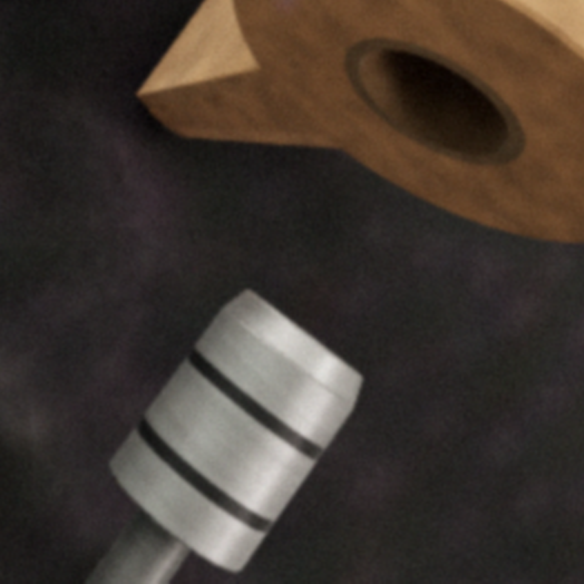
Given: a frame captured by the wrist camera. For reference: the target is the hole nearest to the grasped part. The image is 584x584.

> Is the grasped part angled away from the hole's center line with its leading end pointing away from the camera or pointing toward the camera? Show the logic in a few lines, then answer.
If it were straight, the grasped part would be seen about 76° from end-on
It's seen about 90° from end-on
Its tail end leans 90 - 76 = 14° away from the camera, so its leading end points toward the camera
Answer: toward
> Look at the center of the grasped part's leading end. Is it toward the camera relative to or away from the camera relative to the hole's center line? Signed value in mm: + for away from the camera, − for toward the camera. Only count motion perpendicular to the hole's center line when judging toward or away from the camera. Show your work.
Leading end at [304, 332], hole at [431, 104]
Gap along the axis ≈ 33.6 mm
Pushed straight in, it lands at [439, 99]
Its miss has a component of 7.5 px toward the camera
Scale that way ≈ 3.57 px/mm
Offset = 7.5 / 3.57 = 2.1 mm
Answer: -2.1
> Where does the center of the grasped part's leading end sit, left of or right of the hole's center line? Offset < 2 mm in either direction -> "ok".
ok
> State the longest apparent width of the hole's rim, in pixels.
168 px
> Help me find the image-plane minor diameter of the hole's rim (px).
73 px
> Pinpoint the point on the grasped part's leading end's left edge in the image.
[244, 285]
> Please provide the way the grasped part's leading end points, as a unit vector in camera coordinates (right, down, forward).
[0.60, -0.78, 0.18]
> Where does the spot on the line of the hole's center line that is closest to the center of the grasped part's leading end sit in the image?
[298, 333]
